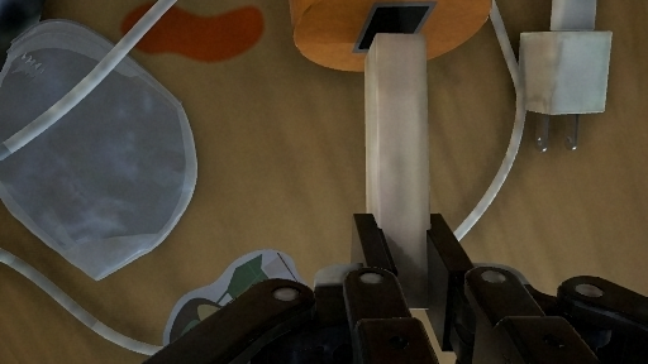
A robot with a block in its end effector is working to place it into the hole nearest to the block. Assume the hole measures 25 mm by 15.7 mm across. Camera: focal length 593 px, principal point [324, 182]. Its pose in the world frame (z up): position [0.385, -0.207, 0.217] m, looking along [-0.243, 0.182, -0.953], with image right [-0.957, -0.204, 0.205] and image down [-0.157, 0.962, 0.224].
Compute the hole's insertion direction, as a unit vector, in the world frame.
[0.21, -0.86, -0.47]
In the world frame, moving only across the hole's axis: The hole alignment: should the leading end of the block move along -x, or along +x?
-x
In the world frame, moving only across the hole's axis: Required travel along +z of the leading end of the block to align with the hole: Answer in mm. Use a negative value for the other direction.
-2.7
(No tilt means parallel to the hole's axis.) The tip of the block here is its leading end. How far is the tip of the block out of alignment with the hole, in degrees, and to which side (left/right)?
8 degrees, right
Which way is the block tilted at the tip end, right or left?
Right
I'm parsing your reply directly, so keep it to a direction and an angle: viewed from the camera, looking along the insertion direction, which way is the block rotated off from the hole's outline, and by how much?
counterclockwise 6°
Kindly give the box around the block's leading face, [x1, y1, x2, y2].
[364, 32, 426, 60]
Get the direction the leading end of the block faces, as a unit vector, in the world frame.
[0.13, -0.93, -0.33]
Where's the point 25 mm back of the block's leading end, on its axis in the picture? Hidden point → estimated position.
[394, 130]
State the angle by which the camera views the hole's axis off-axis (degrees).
63
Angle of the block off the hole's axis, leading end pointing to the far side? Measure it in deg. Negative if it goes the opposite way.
-7
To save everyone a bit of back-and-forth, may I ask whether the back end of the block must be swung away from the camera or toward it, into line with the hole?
Toward
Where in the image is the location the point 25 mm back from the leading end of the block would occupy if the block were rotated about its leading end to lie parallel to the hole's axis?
[406, 126]
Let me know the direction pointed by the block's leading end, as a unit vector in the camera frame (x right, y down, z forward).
[-0.01, -0.99, 0.11]
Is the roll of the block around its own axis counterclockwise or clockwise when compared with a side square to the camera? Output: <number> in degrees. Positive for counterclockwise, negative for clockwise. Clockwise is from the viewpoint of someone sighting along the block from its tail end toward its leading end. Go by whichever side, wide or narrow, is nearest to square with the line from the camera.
-11
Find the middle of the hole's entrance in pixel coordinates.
[391, 28]
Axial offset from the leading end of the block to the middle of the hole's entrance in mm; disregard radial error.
7.7 mm
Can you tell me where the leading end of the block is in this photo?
[393, 47]
